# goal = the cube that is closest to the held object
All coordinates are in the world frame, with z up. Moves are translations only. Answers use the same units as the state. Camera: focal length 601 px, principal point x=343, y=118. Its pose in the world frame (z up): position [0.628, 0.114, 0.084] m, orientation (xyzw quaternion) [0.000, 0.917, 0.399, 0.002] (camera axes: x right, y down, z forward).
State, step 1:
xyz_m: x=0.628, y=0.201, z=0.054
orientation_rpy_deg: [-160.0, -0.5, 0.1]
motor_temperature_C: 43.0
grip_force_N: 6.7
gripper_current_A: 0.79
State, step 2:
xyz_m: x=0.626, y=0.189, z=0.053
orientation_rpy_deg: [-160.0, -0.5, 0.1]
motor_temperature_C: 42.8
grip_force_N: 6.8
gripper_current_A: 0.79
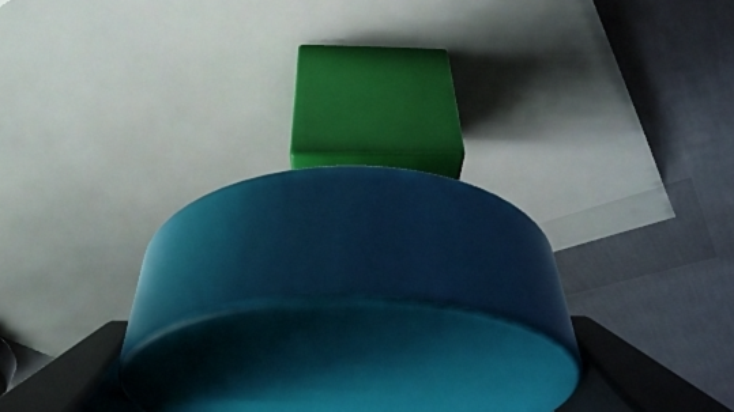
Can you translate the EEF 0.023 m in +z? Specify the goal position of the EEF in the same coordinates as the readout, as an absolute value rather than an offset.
x=0.626, y=0.189, z=0.076
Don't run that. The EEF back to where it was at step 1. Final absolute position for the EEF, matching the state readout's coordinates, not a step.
x=0.628, y=0.201, z=0.054
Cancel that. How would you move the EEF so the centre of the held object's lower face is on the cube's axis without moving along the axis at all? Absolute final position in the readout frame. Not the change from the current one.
x=0.622, y=0.200, z=0.053
